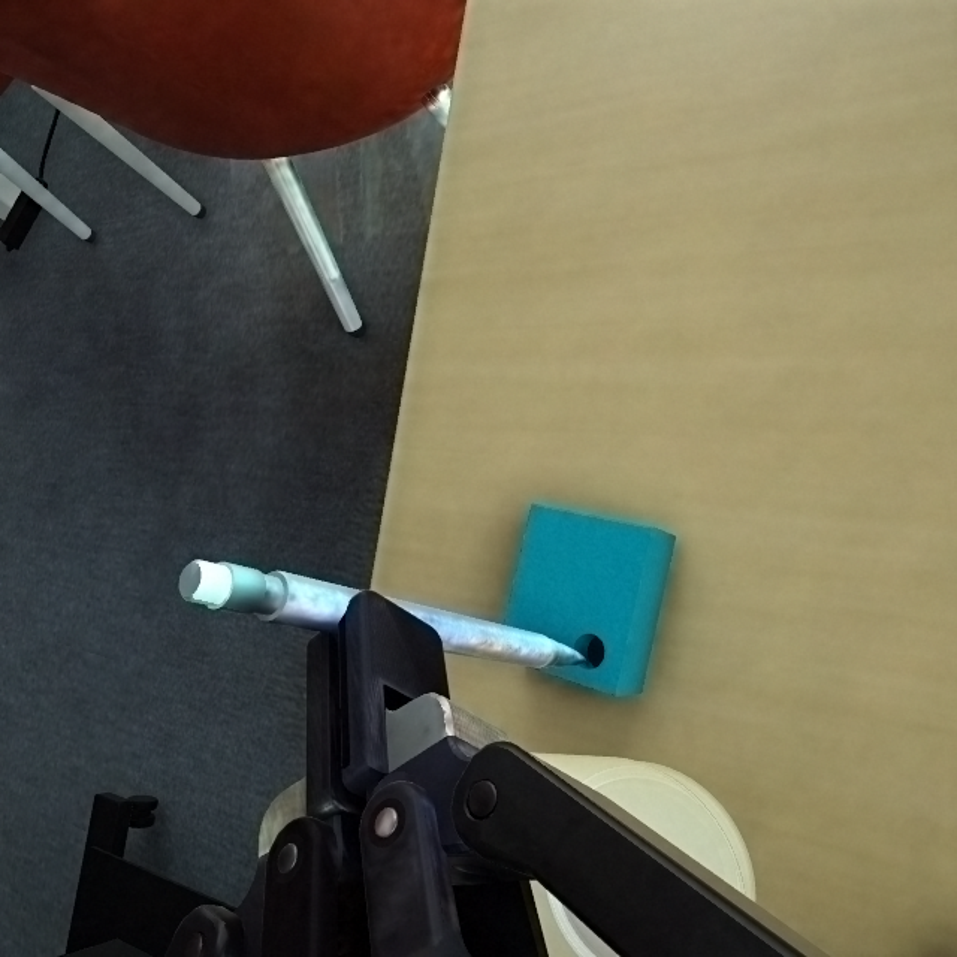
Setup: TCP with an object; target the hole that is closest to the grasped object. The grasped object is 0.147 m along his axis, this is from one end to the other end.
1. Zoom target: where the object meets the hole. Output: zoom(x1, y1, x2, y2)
zoom(510, 600, 660, 750)
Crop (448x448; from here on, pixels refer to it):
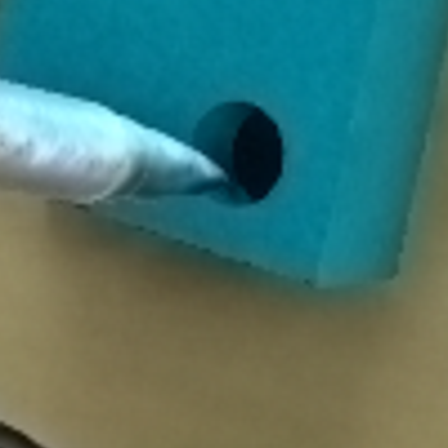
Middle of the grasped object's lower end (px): (226,181)
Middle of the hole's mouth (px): (235,153)
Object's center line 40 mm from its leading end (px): (37,138)
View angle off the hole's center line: 24 deg
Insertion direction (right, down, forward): [0.52, 0.19, 0.83]
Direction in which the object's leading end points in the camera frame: [0.52, 0.28, 0.81]
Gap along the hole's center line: 1 mm
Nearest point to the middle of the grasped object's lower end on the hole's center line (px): (230,153)
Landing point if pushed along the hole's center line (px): (232,181)
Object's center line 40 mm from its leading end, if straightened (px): (35,178)
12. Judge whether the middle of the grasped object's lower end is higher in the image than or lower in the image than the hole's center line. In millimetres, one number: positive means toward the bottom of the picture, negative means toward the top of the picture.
3
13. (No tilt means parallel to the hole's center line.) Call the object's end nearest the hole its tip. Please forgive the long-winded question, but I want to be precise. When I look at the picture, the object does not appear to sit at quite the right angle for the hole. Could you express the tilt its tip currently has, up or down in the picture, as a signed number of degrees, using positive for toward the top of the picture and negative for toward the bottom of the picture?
-5°
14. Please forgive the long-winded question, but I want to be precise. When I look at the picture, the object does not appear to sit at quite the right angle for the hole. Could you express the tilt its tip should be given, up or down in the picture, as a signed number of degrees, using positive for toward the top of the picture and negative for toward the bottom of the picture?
+5°
